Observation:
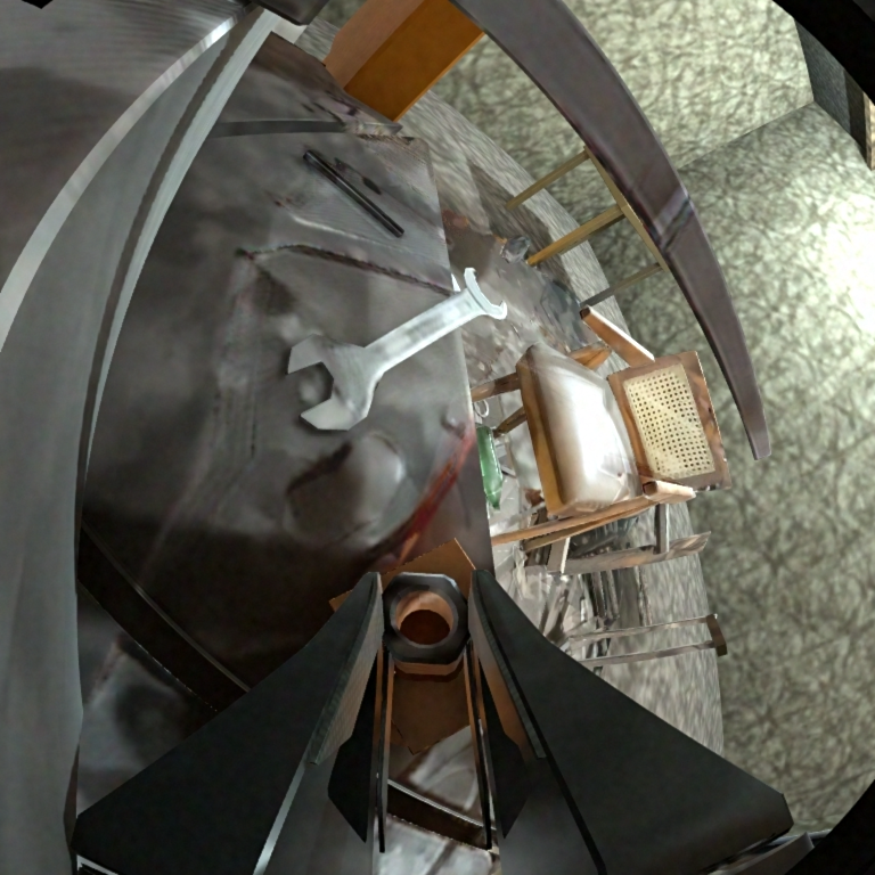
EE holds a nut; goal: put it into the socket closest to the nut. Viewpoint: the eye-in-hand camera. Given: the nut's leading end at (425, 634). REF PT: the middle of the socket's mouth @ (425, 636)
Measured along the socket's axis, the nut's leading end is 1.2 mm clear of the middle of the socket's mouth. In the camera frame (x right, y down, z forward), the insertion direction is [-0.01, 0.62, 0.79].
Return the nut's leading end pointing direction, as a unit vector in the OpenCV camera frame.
[-0.01, 0.66, 0.75]

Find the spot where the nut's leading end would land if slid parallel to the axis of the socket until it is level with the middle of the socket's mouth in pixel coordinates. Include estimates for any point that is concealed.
(425, 635)

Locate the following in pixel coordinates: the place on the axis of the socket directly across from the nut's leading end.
(425, 635)

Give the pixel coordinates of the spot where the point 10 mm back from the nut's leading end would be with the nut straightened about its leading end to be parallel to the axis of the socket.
(424, 625)

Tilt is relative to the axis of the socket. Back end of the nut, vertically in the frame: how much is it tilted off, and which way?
3°, up

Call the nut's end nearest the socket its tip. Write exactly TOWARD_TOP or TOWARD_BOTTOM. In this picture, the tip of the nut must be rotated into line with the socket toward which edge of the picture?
TOWARD_TOP
